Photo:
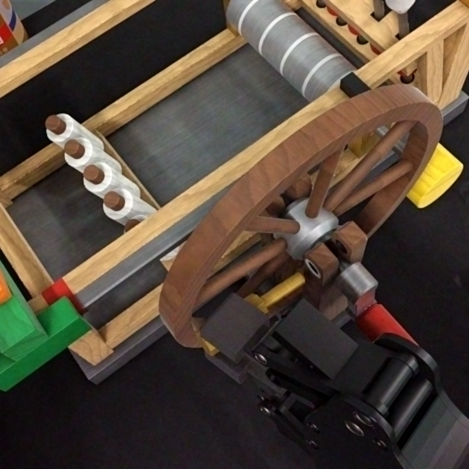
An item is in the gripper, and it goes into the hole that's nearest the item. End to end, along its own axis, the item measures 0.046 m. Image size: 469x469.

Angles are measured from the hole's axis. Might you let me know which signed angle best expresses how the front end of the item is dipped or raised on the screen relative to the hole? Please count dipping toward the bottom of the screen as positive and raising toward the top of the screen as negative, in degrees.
+3°

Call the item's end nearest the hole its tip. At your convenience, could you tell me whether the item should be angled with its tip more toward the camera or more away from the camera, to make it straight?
Toward

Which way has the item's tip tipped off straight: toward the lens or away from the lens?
Away from the lens, by 9°.
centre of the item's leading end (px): (302, 276)
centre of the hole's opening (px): (313, 268)
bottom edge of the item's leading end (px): (306, 282)
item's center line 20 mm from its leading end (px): (260, 304)
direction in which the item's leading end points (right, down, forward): [0.81, -0.51, 0.30]
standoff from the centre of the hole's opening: 0.51 cm
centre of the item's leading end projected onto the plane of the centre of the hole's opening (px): (313, 268)
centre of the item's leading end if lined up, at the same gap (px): (302, 276)
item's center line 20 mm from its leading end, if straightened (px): (261, 308)
